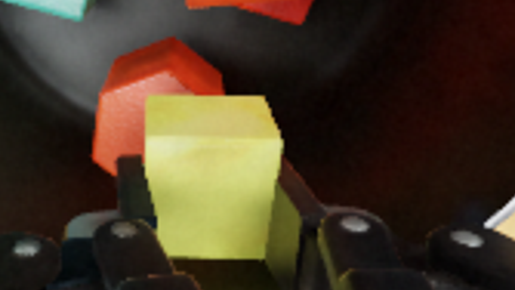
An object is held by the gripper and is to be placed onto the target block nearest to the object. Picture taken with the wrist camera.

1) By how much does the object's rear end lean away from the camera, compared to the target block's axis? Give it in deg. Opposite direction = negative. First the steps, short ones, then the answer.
Leading end at (200, 150)
20 mm back along its center line: (206, 186)
If it were straight, that would be at (200, 182)
The difference has a component of 3.1 px away from the camera
At about 3.67 px/mm, that's 3.1 / 3.67 = 0.8 mm
Its rear end leans asin(0.8 / 20) = 2° that way, so its leading end points toward the camera
Final answer: 2
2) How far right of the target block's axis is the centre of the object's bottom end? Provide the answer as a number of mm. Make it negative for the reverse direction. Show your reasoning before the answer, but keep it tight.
Leading end at (200, 150), target block at (156, 137)
Gap along the axis ≈ 12.9 mm
Pushed straight on, it lands at (200, 132)
Its miss has a component of 43.7 px right
Scale that way ≈ 3.45 px/mm
Offset = 43.7 / 3.45 = 12.7 mm
Final answer: 12.7
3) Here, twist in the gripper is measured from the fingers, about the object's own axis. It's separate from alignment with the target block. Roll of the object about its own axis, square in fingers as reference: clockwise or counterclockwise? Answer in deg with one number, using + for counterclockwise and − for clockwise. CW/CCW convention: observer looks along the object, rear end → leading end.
0
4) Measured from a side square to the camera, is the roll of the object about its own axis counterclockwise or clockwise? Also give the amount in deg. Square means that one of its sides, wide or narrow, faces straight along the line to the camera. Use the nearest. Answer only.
Clockwise, 12 degrees
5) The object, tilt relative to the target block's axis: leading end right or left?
Left
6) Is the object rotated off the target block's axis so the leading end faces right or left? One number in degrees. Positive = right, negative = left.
-4
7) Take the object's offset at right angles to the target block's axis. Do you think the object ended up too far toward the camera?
Yes
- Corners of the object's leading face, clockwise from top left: (146, 92), (264, 94), (251, 203), (143, 201)
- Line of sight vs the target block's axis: 22 degrees
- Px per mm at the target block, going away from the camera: 3.2
